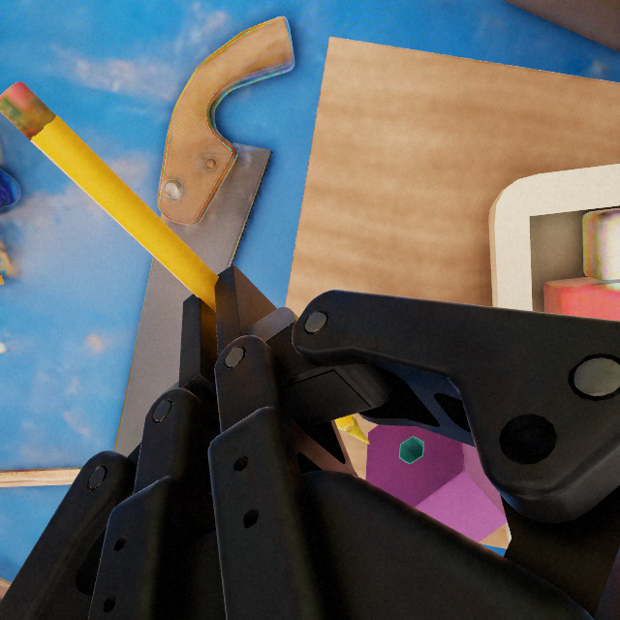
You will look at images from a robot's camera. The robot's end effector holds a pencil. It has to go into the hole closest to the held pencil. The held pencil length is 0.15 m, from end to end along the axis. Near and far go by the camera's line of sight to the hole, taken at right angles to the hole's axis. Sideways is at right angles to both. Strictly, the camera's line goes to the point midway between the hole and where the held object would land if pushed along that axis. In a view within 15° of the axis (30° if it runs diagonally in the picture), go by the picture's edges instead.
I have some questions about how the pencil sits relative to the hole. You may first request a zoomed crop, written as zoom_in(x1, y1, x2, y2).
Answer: zoom_in(330, 390, 470, 530)
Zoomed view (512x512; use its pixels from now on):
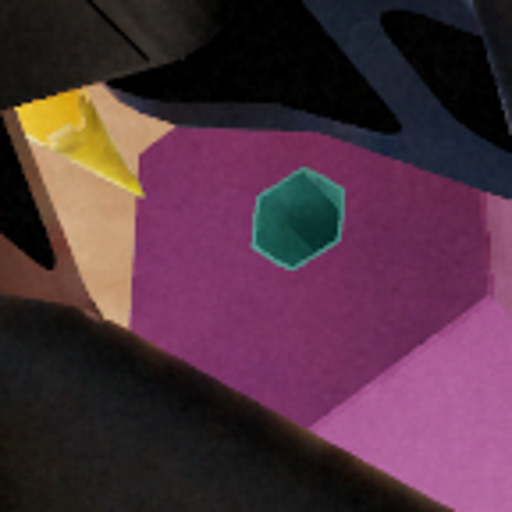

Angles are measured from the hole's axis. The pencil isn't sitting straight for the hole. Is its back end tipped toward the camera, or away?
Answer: Away

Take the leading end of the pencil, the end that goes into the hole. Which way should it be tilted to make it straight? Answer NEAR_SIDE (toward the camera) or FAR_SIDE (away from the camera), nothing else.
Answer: FAR_SIDE

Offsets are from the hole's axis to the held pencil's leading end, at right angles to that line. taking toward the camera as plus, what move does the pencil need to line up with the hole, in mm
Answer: +4 mm
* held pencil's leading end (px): [142, 195]
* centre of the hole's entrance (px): [297, 218]
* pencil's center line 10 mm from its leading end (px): [91, 145]
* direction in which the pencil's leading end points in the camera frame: [0.57, 0.63, 0.53]
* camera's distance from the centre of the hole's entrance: 20.0 cm
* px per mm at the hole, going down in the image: 9.6
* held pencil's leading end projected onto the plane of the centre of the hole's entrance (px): [216, 263]
